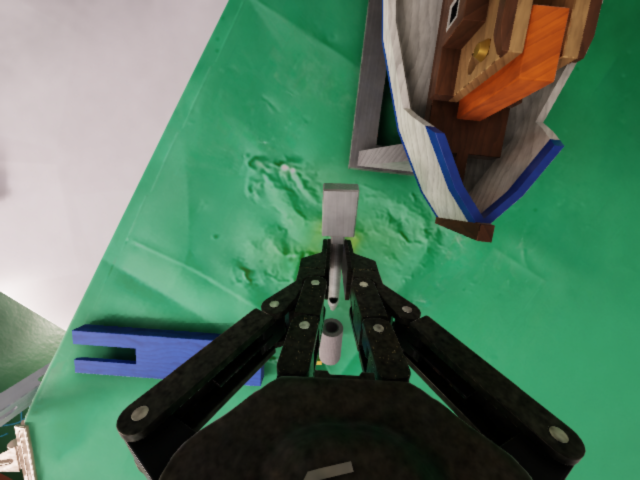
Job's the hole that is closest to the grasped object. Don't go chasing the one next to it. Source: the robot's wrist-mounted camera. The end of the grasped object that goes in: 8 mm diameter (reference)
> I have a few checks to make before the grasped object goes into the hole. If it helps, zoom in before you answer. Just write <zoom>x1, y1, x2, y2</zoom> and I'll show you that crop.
<zoom>280, 270, 380, 370</zoom>
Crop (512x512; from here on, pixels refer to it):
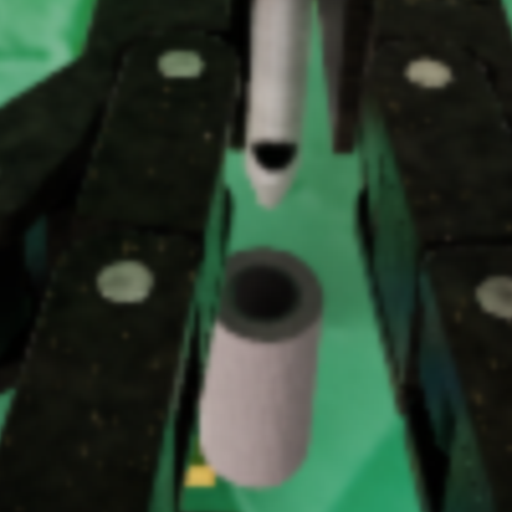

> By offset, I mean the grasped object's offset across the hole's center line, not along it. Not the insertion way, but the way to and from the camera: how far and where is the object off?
4.1 mm too far from the camera

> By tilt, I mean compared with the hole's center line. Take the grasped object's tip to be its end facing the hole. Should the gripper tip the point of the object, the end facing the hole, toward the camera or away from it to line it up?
Toward the camera

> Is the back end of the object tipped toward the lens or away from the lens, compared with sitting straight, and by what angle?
Toward the lens, 4°

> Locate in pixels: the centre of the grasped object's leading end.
[269, 200]

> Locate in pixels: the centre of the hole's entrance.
[263, 293]

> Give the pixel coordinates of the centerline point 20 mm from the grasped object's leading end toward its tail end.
[276, 103]

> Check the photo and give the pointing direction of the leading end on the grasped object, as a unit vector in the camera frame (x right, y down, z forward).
[-0.02, 0.81, 0.59]

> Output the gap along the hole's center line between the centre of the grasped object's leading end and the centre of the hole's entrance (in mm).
15.2

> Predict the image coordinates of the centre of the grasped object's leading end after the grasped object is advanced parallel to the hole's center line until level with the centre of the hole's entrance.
[265, 271]

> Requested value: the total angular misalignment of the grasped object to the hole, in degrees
4
